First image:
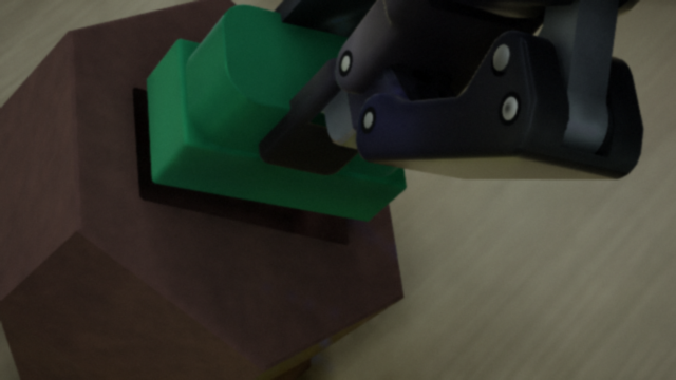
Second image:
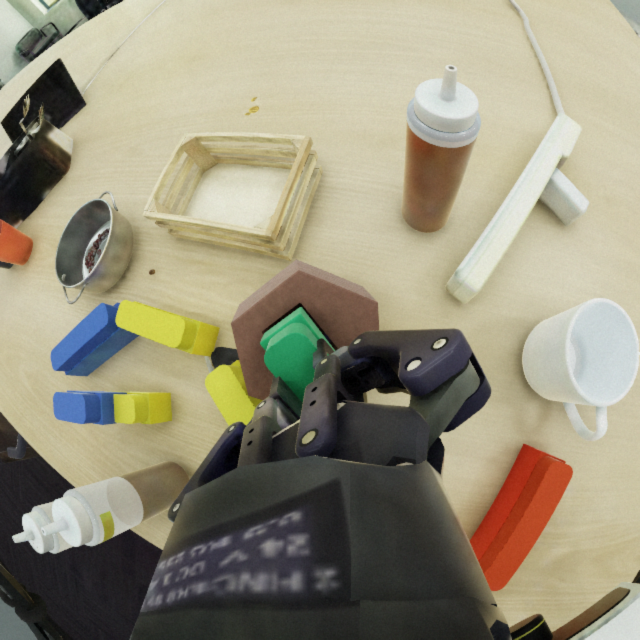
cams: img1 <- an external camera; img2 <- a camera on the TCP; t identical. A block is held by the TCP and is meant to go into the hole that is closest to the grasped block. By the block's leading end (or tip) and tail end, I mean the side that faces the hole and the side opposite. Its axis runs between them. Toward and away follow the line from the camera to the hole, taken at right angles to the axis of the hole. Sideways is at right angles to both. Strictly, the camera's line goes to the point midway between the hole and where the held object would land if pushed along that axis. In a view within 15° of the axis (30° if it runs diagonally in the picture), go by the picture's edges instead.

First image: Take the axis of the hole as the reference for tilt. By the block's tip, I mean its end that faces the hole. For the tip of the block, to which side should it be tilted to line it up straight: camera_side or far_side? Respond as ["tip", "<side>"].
["tip", "camera_side"]

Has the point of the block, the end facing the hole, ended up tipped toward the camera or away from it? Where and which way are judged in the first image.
Away from it

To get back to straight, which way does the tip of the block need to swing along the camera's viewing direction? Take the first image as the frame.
Toward the camera

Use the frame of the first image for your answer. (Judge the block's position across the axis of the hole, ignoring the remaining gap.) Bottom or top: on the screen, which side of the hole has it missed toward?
top

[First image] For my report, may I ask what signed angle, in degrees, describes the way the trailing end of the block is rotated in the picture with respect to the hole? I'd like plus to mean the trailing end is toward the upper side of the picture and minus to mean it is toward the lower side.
+4°

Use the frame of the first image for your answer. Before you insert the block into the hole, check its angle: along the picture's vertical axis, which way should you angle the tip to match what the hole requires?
Up
